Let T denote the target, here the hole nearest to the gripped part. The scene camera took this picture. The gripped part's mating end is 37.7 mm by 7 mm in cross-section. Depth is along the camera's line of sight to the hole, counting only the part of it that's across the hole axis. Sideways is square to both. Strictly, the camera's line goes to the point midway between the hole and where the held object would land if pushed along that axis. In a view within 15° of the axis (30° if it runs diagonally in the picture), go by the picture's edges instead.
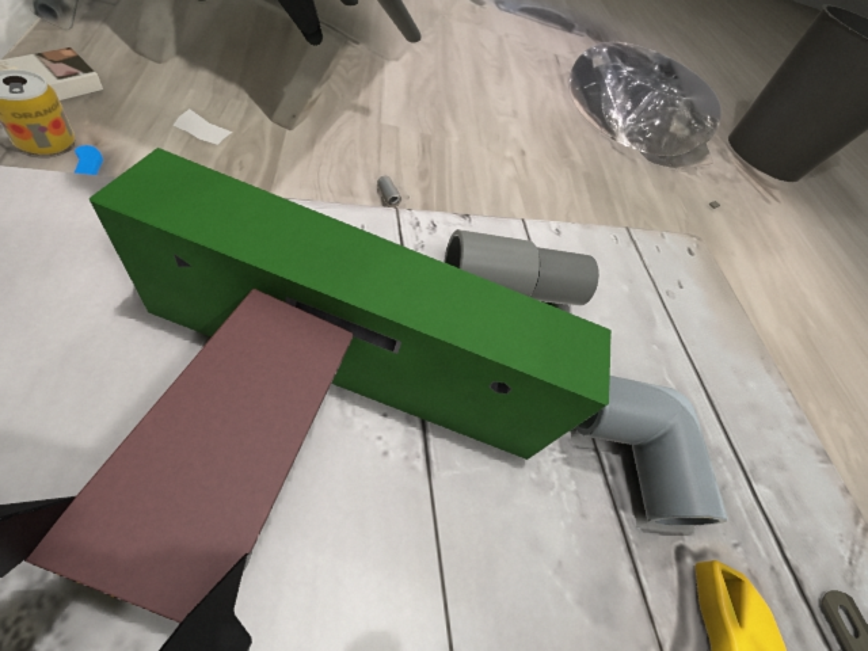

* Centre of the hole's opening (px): (343, 325)
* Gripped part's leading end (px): (303, 316)
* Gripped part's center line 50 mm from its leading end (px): (216, 451)
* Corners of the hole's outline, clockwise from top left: (290, 298), (397, 340), (393, 351), (290, 311)
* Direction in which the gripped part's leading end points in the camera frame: [0.27, -0.74, 0.62]
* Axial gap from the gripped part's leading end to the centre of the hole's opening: 1.8 mm
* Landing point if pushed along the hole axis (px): (306, 312)

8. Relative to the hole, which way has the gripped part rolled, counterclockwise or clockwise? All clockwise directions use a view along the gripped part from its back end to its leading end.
Clockwise

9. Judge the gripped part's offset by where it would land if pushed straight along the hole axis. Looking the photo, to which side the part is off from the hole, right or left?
Left

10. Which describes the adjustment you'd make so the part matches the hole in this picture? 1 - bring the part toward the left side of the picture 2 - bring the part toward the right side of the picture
2

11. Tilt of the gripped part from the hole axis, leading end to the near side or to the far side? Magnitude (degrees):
Far side, 1 degree

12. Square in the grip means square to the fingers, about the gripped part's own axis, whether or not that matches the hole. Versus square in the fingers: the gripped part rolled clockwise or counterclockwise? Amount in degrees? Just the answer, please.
Clockwise, 6 degrees
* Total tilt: 2 degrees
